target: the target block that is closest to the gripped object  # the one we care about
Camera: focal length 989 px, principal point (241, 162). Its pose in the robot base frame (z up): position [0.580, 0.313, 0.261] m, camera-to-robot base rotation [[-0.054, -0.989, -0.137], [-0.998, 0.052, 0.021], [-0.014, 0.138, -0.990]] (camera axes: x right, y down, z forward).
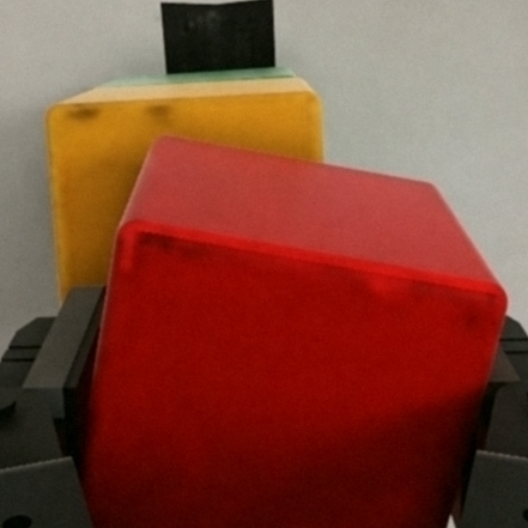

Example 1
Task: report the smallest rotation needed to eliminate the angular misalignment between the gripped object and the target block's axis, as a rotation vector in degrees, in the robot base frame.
[0, 7, 0]

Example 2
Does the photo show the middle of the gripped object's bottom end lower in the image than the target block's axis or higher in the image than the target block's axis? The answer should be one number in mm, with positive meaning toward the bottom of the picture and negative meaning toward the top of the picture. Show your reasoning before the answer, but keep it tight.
Leading end at (270, 291), target block at (189, 236)
Gap along the axis ≈ 5.4 mm
Pushed straight on, it lands at (269, 283)
Its miss has a component of 46.3 px toward the bottom of the picture
Scale that way ≈ 5.7 px/mm
Offset = 46.3 / 5.7 = 8.1 mm
Answer: +8.1

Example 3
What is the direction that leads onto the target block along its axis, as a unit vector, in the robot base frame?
[0.00, 0.00, -1.00]

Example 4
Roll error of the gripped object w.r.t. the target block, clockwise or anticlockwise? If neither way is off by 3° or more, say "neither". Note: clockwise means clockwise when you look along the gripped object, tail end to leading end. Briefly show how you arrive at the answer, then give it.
Across its leading end, its midline runs from (132, 267) to (406, 315)
Matched to the target block, that would run from (131, 298) to (409, 284)
So it's rolled about 14° clockwise
Answer: Clockwise

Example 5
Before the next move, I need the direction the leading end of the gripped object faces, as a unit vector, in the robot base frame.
[0.12, 0.00, -0.99]

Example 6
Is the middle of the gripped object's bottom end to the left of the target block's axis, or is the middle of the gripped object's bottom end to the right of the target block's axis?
Right

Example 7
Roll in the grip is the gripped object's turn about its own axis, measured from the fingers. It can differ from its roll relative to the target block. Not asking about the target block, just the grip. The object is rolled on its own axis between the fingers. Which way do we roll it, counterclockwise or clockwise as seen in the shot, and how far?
Counterclockwise, 12°

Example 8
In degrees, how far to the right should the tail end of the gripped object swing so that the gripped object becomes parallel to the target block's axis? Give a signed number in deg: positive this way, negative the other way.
0

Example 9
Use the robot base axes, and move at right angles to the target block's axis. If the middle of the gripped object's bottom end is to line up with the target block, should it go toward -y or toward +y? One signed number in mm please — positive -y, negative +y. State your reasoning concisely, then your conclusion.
Move to the right ≈ -13.8 mm, along [-0.05, -1.00, 0.00]
Move toward the bottom of the picture ≈ -8.1 mm, along [-1.00, 0.05, 0.00]
y: -13.8 × -1.0 + -8.1 × 0.05 = 13.4 mm
Answer: -13.4

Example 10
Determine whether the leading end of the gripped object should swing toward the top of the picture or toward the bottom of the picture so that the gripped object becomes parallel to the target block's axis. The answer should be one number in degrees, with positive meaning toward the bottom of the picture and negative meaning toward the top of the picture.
+7

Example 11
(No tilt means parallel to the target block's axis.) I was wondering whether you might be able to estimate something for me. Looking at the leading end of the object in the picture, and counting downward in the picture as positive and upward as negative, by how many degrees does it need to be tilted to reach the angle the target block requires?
+7°

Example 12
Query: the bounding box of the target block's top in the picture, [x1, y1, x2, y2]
[43, 92, 331, 373]

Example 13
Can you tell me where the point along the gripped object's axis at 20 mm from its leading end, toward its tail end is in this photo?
(273, 343)

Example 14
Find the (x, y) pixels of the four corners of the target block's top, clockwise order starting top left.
(43, 107), (319, 92), (331, 361), (64, 373)

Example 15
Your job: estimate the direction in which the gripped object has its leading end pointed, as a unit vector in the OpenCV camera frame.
[0.01, -0.26, 0.97]

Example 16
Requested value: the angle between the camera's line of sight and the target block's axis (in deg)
13

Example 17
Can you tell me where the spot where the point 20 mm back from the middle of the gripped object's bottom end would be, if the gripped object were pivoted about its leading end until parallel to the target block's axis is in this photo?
(272, 327)
